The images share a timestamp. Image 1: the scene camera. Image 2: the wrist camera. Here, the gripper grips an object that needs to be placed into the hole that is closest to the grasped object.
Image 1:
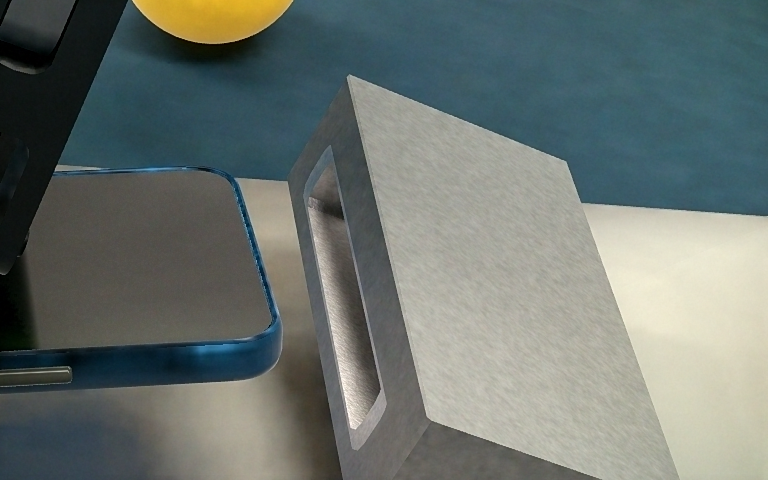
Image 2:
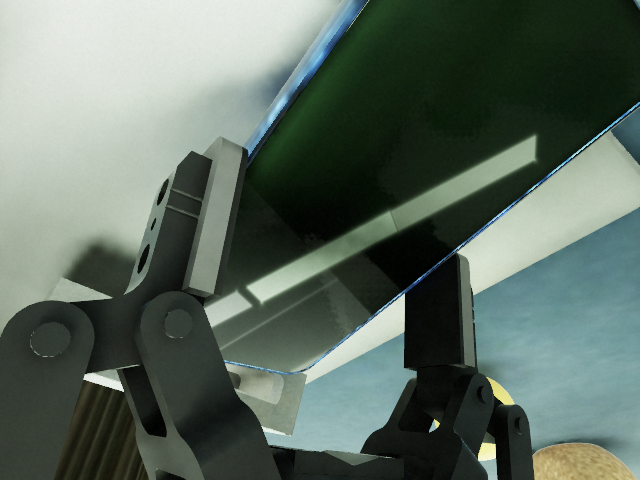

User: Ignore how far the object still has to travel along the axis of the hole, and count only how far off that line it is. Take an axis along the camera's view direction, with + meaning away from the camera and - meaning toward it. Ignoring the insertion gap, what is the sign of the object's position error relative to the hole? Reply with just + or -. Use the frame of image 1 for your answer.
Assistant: +

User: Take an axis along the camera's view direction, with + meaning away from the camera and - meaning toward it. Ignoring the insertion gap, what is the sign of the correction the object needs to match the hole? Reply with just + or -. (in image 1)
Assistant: -

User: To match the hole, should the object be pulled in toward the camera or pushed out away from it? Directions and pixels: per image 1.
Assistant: Pulled in

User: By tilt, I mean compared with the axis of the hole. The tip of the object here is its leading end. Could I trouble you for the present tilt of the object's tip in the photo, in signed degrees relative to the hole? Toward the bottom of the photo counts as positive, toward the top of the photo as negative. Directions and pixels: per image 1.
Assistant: -22°

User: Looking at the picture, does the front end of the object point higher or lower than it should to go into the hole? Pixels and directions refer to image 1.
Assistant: higher

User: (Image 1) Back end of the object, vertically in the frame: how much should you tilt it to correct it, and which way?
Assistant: 22°, up

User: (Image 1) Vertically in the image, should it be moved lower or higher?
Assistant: Higher

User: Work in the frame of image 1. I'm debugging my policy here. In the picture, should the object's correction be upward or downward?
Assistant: Upward

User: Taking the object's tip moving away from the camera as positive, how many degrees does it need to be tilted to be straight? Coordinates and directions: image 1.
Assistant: 11°

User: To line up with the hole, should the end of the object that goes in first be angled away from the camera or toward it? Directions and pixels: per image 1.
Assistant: away

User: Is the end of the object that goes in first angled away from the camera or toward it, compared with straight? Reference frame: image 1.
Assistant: toward
